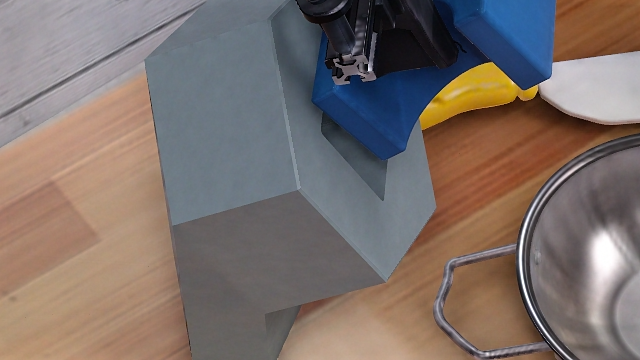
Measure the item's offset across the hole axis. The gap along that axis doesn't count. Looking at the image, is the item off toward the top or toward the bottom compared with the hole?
It's off toward the top of the image.
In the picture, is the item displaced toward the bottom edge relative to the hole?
No
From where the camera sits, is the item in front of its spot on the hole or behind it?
in front
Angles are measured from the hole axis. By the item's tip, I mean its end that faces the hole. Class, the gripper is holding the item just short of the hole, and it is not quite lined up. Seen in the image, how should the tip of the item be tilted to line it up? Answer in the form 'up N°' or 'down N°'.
up 8°
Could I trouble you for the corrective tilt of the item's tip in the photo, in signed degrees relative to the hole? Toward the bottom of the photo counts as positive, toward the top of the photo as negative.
-8°
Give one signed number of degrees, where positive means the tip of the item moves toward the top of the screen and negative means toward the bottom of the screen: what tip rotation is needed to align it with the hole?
8
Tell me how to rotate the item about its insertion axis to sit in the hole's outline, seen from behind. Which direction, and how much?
Counterclockwise, 3 degrees
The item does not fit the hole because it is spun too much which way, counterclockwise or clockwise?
clockwise
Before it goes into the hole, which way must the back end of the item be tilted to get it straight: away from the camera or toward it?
The back end must be tilted 8° away from the camera.
